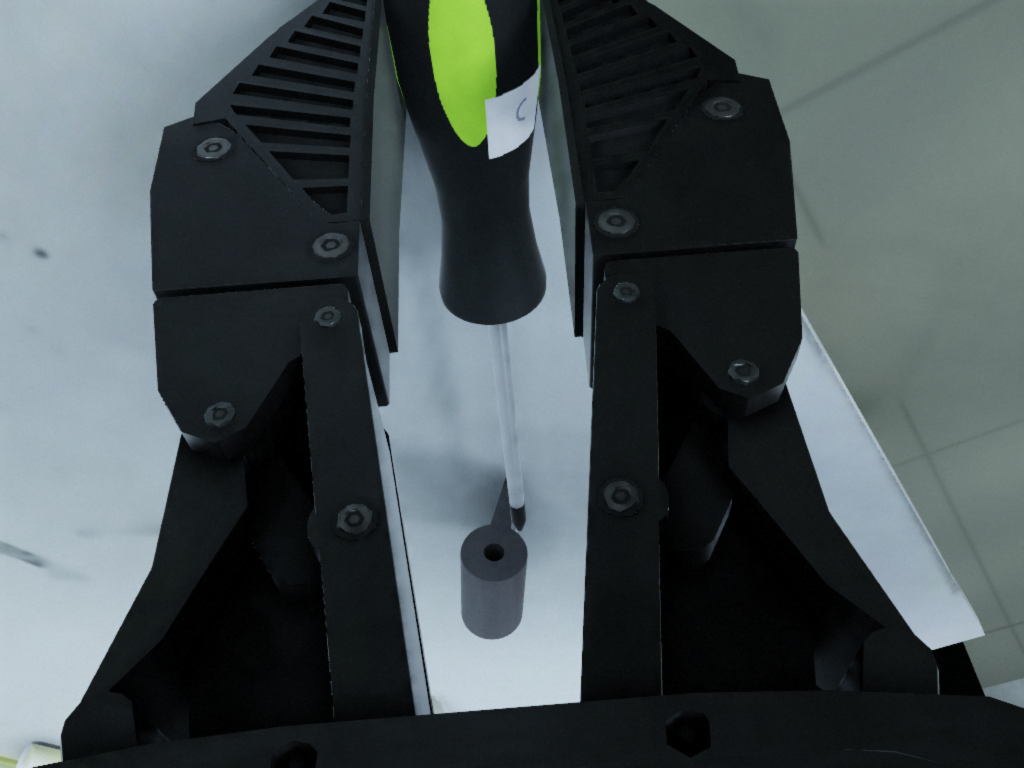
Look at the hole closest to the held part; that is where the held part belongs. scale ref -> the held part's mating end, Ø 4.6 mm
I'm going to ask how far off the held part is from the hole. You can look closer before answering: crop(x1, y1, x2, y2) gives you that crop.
crop(450, 460, 580, 590)
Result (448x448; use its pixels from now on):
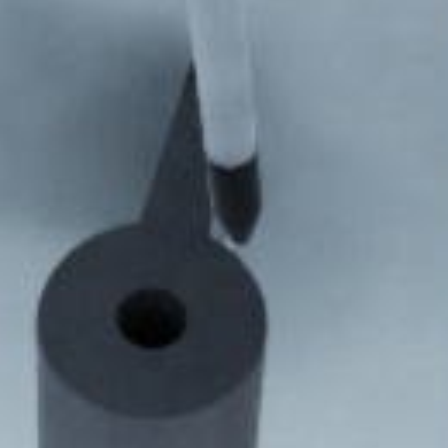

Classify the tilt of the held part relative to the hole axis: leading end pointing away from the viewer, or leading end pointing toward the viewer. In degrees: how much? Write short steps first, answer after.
If it were straight, the held part would be seen about 33° from end-on
It's seen about 32° from end-on
Its back end leans 33 - 32 = 1° toward the viewer, so its leading end points away from the viewer
Final answer: 1° away

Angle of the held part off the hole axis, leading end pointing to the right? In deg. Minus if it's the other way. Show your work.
Leading end at [240, 239]
30 mm back along its center line: [219, 43]
If it were straight, that would be at [255, 36]
The difference has a component of 35.6 px to the left
At about 12.23 px/mm, that's 35.6 / 12.23 = 2.9 mm
Its back end leans asin(2.9 / 30) = 6° that way, so its leading end points to the right
Final answer: +6

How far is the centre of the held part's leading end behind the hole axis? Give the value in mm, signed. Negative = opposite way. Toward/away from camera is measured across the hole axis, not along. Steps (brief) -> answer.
Leading end at [240, 239], hole at [152, 318]
Gap along the axis ≈ 16.5 mm
Pushed straight in, it lands at [233, 337]
Its miss has a component of 14.8 px toward the viewer
Scale that way ≈ 9.32 px/mm
Offset = 14.8 / 9.32 = 1.6 mm
Final answer: -1.6

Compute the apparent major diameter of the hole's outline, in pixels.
71

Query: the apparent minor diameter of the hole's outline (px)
61

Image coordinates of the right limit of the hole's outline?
[187, 320]

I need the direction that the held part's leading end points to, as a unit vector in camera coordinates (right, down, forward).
[0.06, 0.65, 0.75]
